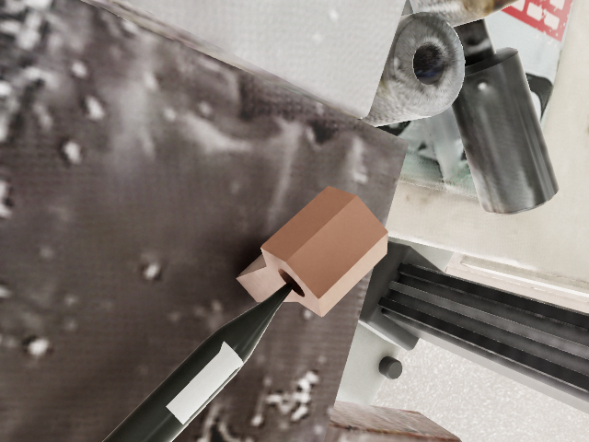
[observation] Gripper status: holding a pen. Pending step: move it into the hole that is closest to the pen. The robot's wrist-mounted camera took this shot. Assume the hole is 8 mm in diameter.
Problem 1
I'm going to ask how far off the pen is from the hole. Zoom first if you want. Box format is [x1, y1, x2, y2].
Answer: [190, 230, 340, 380]
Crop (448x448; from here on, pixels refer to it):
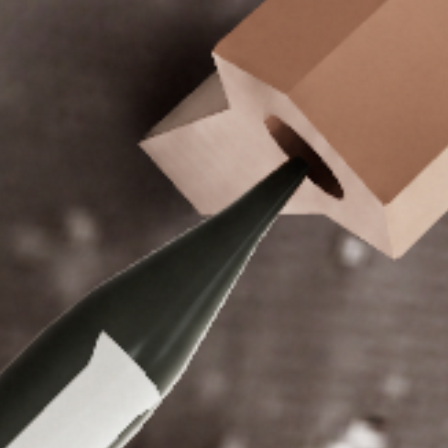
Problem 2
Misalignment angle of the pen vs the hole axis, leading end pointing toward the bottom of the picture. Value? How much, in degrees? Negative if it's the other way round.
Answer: -2
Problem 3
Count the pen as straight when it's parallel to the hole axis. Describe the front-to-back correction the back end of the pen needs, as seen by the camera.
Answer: Leaning away from the camera
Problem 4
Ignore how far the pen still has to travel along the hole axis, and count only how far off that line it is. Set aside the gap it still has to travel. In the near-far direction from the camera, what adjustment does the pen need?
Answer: Move it farther from the camera.
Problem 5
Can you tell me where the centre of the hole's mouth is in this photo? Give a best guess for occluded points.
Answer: [303, 156]
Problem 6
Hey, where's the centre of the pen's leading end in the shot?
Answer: [302, 162]
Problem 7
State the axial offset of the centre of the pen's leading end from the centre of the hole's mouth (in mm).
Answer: 1 mm
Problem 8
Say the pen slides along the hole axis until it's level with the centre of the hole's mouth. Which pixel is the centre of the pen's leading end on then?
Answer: [310, 155]
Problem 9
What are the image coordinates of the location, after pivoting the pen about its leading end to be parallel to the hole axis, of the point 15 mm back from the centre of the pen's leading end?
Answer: [139, 317]
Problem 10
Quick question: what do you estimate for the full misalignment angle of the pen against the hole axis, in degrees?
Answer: 5°
